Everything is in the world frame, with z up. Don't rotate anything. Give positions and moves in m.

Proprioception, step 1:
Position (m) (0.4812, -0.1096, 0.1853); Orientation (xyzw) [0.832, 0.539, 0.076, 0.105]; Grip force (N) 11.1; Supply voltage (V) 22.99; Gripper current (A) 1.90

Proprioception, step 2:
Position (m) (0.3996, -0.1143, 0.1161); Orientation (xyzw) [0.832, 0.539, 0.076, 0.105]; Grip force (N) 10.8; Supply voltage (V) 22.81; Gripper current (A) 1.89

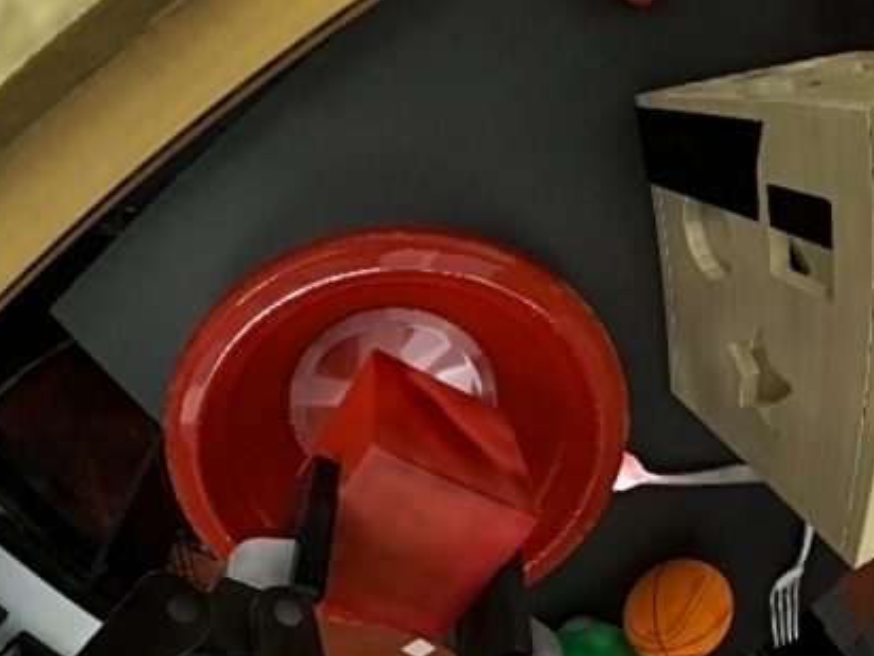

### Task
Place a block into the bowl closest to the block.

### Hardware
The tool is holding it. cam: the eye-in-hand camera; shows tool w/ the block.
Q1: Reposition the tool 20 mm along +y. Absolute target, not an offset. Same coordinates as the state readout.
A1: (0.3996, -0.0943, 0.1161)
